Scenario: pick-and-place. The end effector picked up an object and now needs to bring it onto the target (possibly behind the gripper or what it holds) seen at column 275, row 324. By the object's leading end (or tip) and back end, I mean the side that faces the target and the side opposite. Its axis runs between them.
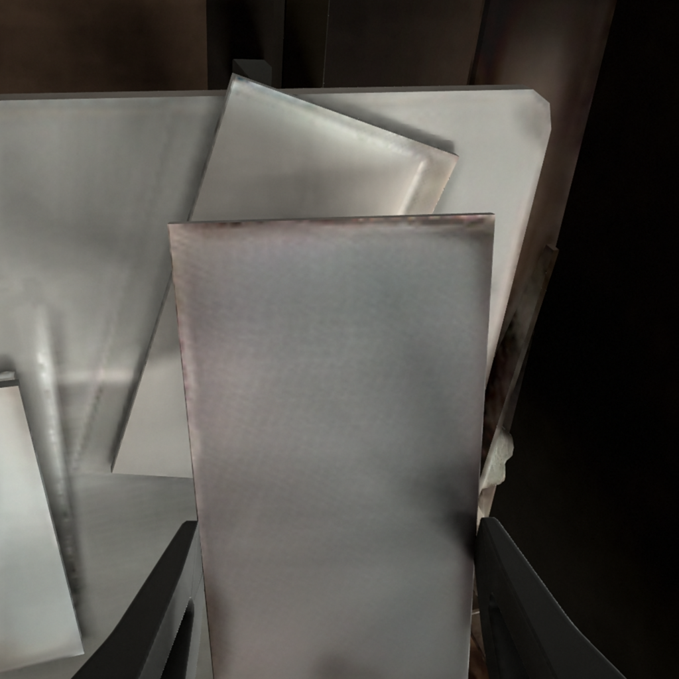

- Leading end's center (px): (338, 483)
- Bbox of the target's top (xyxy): [109, 74, 461, 485]
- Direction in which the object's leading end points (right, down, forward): [-0.08, -0.32, 0.94]
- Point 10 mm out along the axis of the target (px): (284, 344)
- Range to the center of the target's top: 18.0 cm
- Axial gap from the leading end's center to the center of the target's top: 52.2 mm
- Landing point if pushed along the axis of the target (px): (279, 347)
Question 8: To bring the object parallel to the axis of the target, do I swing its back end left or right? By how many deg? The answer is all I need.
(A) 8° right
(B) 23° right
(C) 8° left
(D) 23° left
A
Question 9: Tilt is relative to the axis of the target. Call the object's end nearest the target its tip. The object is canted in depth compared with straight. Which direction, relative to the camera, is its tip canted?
Away from the camera
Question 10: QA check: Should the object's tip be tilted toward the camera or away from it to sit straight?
The tip should be tilted 20° toward the camera.
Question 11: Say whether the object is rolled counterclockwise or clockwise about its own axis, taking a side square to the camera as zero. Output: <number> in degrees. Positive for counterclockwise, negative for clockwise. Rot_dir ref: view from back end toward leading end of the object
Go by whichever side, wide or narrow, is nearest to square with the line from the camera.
-7
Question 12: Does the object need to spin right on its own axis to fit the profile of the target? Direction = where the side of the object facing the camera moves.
Yes
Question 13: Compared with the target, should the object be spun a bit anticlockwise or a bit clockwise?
clockwise
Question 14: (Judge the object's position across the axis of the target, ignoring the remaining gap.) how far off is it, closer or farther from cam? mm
farther, 7.8 mm
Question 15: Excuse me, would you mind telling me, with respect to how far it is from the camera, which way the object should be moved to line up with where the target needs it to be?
Nearer the camera
